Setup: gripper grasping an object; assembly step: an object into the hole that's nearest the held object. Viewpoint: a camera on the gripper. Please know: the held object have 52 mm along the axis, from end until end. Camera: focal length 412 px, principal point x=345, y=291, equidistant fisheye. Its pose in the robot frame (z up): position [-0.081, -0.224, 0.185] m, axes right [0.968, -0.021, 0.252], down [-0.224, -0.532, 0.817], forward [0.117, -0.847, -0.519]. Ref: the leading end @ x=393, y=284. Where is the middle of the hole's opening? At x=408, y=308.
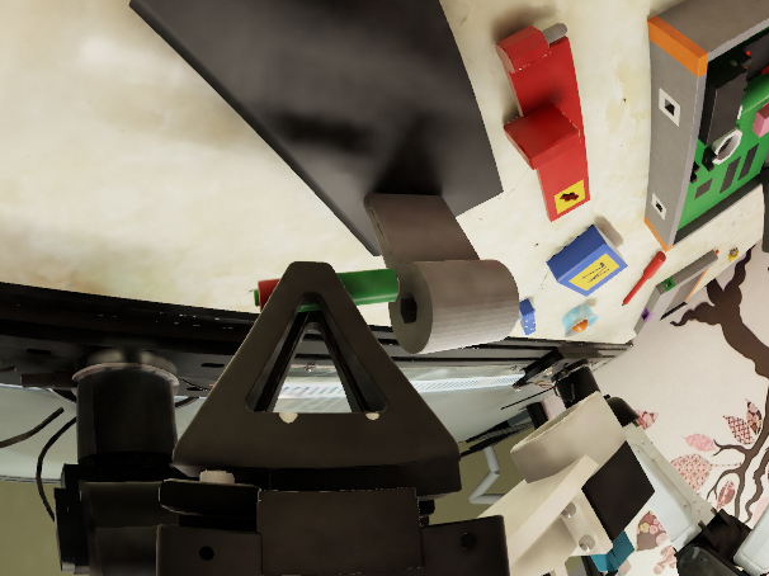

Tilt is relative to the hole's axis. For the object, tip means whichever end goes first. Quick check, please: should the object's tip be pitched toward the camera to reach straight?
No
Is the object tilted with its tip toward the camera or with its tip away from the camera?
It's tilted 6° with its tip toward the camera.
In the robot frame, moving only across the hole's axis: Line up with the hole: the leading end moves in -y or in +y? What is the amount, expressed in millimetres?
5.0 mm -y
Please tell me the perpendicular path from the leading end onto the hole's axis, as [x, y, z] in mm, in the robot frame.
[-1.4, -5.0, 8.1]
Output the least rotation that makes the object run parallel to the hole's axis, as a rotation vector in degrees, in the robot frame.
[1, 2, -6]
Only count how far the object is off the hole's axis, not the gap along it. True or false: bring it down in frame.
True
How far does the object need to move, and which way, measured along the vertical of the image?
9.6 mm toward the bottom
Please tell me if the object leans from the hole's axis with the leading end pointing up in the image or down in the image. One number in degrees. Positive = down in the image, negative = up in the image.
-1
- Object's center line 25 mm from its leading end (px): x=328, y=290
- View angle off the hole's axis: 61°
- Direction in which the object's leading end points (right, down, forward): [0.97, -0.10, 0.24]
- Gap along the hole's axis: 5.6 mm
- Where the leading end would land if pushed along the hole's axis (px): x=406, y=283
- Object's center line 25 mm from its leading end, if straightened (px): x=330, y=289
